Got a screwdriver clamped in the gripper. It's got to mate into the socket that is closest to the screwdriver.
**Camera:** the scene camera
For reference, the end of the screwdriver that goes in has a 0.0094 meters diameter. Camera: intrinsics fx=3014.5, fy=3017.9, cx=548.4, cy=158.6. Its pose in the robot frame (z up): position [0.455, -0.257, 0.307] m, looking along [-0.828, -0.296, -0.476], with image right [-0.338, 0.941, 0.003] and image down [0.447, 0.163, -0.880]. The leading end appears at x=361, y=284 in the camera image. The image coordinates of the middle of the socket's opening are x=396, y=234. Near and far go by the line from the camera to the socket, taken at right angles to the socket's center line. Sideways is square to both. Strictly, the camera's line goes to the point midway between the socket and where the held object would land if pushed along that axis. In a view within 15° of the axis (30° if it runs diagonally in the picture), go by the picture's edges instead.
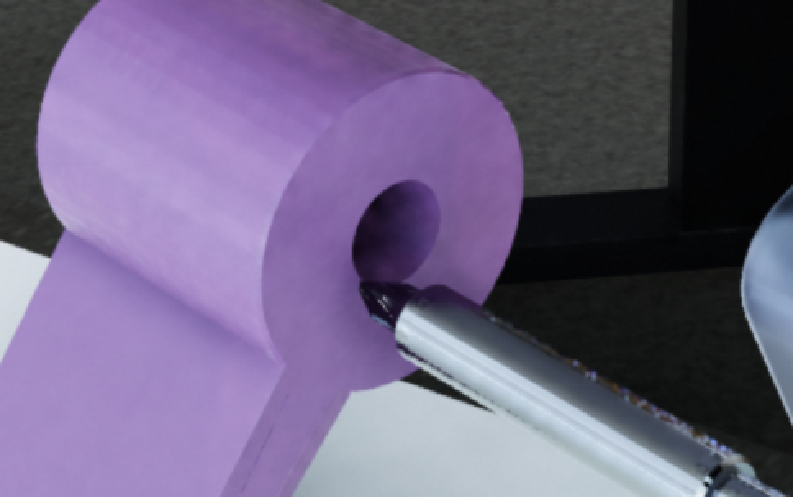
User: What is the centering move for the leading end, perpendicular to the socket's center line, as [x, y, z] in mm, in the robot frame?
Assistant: [-5.3, 2.8, 4.0]

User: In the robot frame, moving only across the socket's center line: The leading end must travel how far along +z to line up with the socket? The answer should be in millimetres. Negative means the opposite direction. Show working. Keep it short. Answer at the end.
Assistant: Move toward the bottom of the picture ≈ -7.1 mm, along [0.60, -0.31, -0.73]
Move to the far side ≈ 1.7 mm, along [-0.65, 0.34, -0.68]
z: -7.1 × -0.73 + 1.7 × -0.68 = 4.0 mm
Final answer: 4.0

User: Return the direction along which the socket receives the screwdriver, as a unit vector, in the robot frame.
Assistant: [-0.46, -0.89, 0.00]

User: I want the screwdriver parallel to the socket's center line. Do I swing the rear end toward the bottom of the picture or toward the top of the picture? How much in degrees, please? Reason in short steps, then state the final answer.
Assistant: Leading end at x=361, y=284
50 mm back along its center line: x=666, y=463
If it were straight, that would be at x=665, y=464
The difference has a component of 1.3 px toward the top of the picture
At about 9.54 px/mm, that's 1.3 / 9.54 = 0.1 mm
Its rear end leans asin(0.1 / 50) = 0° that way
Final answer: 0 deg

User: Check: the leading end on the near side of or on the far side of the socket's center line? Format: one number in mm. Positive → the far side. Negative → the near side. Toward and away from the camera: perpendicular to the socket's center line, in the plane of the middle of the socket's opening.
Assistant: -1.7

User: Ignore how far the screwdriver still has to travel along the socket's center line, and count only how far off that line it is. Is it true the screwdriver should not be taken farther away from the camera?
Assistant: No

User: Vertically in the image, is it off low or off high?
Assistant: Low

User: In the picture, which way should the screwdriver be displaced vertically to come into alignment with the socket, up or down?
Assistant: Up

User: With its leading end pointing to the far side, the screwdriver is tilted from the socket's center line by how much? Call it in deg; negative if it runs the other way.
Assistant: 0

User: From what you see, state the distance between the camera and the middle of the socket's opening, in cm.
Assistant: 35.2 cm

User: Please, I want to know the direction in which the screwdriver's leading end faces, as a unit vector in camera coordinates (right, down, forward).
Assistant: [-0.68, -0.35, 0.64]

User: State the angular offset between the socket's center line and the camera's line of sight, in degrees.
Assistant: 48 deg

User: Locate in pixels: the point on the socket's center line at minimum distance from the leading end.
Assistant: x=400, y=236

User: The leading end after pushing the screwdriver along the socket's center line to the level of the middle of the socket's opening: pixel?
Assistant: x=357, y=282
